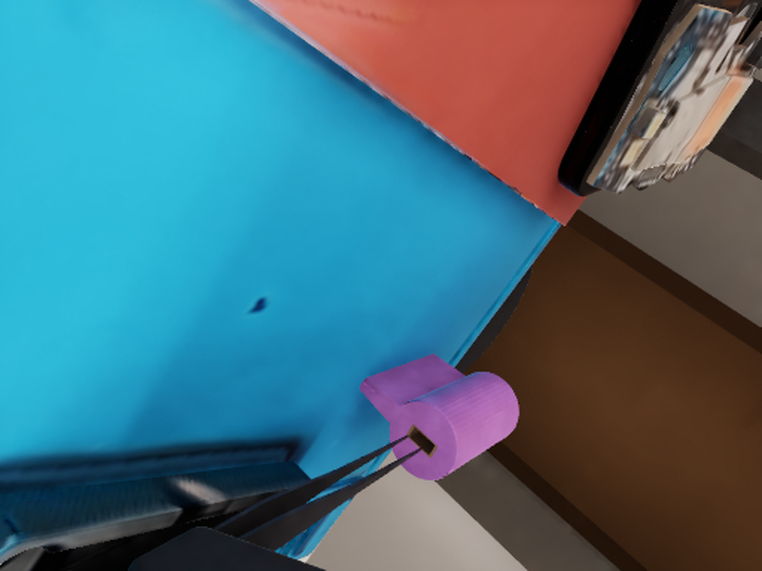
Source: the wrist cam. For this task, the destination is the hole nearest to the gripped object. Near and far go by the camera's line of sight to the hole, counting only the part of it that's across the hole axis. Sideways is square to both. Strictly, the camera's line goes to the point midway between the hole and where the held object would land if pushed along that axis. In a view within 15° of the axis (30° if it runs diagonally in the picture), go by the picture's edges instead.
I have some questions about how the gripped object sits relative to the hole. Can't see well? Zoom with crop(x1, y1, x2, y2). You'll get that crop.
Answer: crop(310, 380, 460, 530)
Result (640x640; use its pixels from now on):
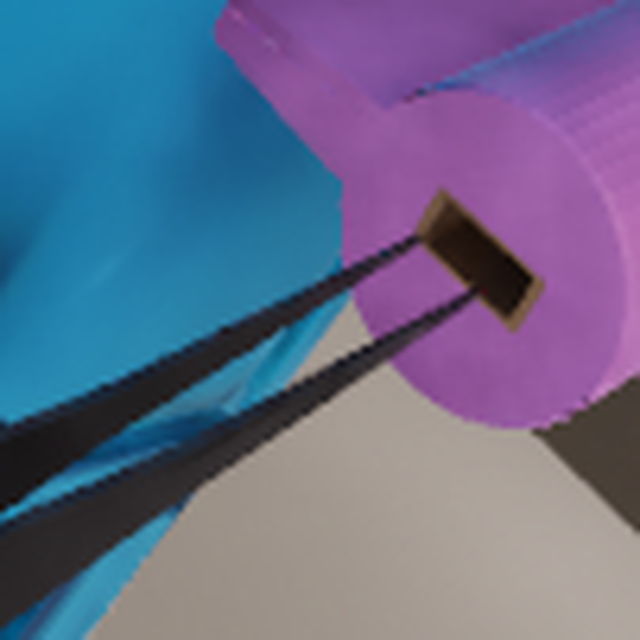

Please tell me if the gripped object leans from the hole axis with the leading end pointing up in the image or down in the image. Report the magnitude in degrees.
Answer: Up, 1°

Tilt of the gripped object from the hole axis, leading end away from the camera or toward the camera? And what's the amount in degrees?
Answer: Toward, 4°

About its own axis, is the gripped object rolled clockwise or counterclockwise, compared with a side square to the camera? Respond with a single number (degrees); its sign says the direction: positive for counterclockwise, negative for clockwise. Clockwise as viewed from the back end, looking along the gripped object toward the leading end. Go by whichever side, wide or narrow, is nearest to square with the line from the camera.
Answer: 30
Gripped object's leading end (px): (450, 264)
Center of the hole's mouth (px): (477, 259)
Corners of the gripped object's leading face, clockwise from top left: (417, 231), (488, 287), (483, 297), (413, 241)
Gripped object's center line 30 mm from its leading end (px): (88, 477)
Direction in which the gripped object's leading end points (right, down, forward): [0.62, -0.17, 0.76]
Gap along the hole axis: 3.1 mm
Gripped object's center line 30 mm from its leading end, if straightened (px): (108, 448)
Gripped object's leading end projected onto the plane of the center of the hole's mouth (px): (480, 248)
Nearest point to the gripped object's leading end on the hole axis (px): (448, 275)
